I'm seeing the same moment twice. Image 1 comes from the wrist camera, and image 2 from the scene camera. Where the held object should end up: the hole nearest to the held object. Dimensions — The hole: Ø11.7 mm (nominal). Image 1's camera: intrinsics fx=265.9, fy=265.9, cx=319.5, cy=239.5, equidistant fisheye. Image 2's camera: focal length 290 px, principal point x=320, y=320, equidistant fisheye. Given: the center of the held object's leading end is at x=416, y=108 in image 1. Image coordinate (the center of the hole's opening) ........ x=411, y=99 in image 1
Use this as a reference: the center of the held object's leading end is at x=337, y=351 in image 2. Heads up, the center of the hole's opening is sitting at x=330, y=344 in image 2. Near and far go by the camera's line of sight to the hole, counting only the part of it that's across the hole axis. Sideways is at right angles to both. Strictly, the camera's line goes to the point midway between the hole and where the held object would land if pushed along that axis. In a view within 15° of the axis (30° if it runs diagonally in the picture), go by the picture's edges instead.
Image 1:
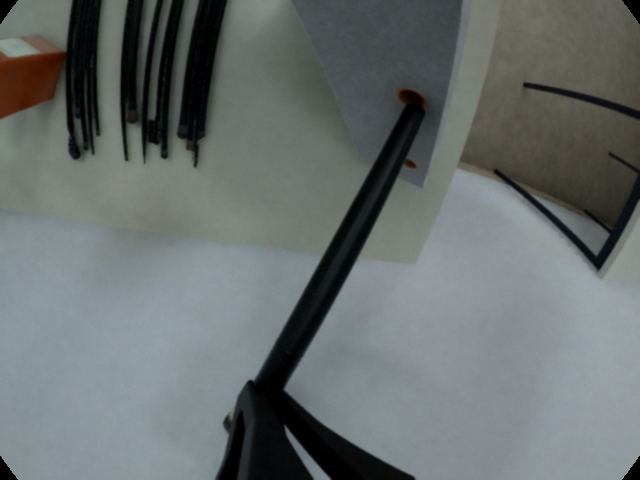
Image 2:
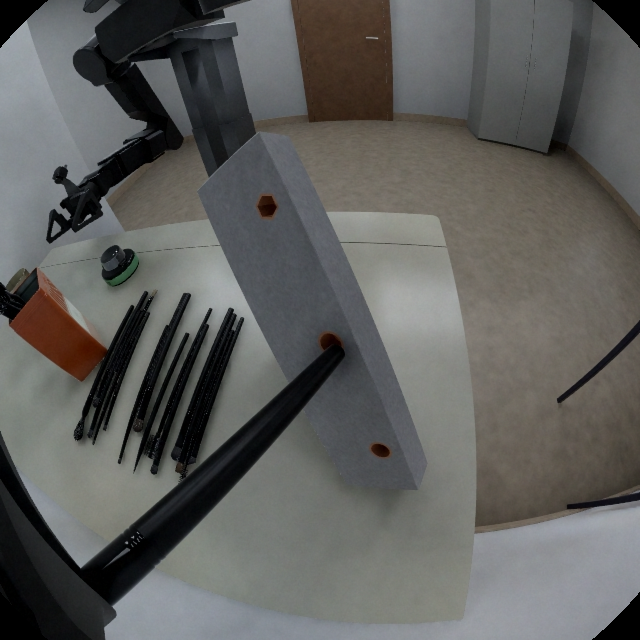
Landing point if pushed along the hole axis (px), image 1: x=417, y=106
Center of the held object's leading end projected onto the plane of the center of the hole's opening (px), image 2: x=338, y=350
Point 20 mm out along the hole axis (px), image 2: x=309, y=365
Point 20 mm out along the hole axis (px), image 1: x=393, y=136
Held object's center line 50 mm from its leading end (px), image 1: x=365, y=210
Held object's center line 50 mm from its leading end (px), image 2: x=275, y=417
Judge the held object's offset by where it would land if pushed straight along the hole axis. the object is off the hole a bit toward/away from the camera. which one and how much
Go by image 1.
away, 3 mm
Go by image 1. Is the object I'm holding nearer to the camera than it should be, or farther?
It's farther than it should be.
